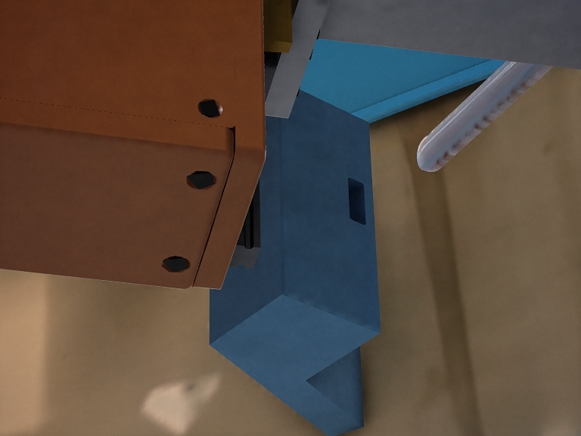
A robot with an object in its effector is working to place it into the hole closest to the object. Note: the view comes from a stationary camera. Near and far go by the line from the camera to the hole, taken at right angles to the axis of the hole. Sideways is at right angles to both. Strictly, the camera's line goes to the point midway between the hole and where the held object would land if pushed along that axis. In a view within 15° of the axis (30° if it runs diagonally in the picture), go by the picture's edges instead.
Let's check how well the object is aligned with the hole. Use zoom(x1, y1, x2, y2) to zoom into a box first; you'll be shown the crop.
zoom(330, 70, 540, 280)
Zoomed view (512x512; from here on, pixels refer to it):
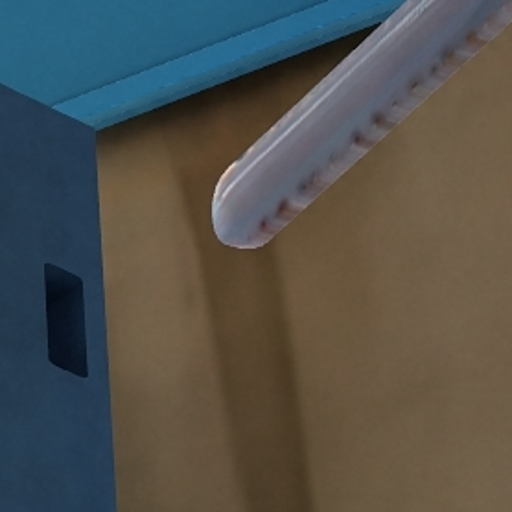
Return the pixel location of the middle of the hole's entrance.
(65, 320)
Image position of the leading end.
(219, 227)
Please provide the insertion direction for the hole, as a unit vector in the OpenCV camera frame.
[-0.62, 0.45, 0.64]
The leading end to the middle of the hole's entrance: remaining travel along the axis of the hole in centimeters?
2.29 cm
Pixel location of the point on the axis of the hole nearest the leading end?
(208, 218)
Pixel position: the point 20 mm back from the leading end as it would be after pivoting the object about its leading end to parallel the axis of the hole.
(351, 133)
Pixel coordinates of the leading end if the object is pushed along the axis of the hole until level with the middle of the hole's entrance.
(76, 329)
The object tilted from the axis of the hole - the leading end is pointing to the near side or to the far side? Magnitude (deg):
2 degrees to the far side
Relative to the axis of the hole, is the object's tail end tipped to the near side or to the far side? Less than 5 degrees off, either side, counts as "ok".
ok
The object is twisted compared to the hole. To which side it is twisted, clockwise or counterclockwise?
Counterclockwise
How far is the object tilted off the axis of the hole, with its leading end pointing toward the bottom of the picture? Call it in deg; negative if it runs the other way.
6
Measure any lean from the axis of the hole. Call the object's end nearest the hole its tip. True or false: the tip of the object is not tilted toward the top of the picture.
True
